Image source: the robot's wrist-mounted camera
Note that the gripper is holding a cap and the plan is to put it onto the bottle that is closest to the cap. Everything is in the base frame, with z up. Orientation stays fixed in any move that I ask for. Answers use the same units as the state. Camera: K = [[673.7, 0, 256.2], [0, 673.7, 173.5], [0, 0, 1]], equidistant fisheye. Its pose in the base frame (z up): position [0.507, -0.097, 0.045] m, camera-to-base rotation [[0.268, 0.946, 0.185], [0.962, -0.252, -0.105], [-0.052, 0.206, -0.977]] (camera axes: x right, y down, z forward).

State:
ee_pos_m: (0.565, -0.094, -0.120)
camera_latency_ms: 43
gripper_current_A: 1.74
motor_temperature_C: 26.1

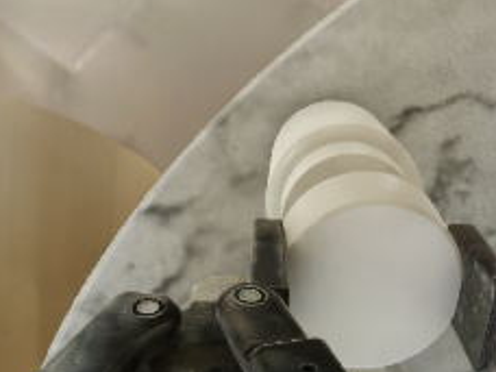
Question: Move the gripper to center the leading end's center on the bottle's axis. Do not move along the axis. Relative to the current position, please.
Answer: (-0.003, 0.000, 0.000)
